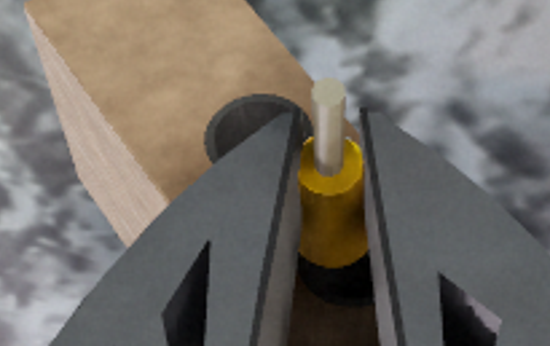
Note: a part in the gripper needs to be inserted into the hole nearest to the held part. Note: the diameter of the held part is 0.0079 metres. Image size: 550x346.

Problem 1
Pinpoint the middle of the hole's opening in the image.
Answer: [354, 256]
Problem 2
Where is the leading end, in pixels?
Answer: [333, 230]
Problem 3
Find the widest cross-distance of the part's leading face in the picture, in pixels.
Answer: 84
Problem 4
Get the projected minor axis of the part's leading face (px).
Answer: 76
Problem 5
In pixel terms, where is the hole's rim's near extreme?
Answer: [356, 299]
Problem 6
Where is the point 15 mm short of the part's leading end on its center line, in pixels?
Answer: [328, 160]
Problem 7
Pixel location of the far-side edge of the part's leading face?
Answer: [331, 192]
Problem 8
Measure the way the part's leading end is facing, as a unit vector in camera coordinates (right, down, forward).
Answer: [0.12, 0.39, 0.91]
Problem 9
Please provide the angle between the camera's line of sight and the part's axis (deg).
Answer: 23
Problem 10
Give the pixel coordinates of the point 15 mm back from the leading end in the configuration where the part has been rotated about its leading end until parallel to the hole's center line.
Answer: [327, 137]
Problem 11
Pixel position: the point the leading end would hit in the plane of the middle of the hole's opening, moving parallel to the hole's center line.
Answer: [333, 243]
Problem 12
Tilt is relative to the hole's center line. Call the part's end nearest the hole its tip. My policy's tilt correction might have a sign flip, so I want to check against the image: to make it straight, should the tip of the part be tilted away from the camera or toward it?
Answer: The tip should be tilted toward the camera.
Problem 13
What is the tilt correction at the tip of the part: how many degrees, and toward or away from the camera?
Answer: 9° toward the camera
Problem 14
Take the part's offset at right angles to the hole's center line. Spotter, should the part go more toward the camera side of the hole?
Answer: Yes
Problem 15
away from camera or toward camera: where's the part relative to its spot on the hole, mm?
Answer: away from camera, 2 mm
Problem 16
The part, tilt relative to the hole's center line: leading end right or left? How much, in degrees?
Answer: 0 degrees
